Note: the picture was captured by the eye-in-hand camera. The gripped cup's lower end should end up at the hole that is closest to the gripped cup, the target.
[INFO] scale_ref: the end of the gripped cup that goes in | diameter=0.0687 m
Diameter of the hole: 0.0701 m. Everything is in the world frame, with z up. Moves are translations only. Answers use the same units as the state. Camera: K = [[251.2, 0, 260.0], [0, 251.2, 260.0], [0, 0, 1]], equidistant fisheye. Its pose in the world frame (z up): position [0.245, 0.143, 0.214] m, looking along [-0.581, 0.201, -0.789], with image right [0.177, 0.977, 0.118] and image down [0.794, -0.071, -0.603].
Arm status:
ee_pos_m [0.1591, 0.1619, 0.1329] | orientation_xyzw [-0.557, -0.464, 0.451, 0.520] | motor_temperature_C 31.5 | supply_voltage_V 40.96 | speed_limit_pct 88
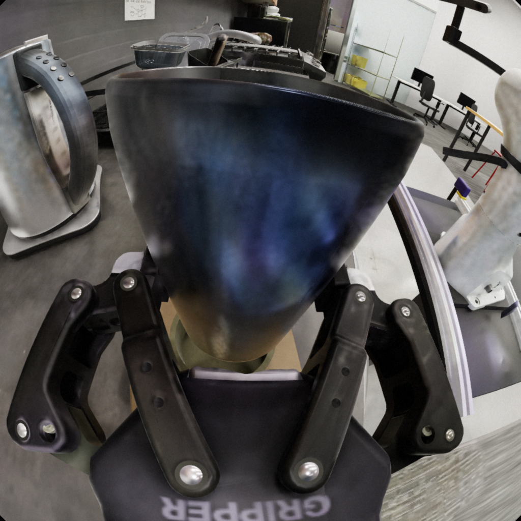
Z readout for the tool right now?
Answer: 0.1329

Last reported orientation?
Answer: [-0.557, -0.464, 0.451, 0.520]
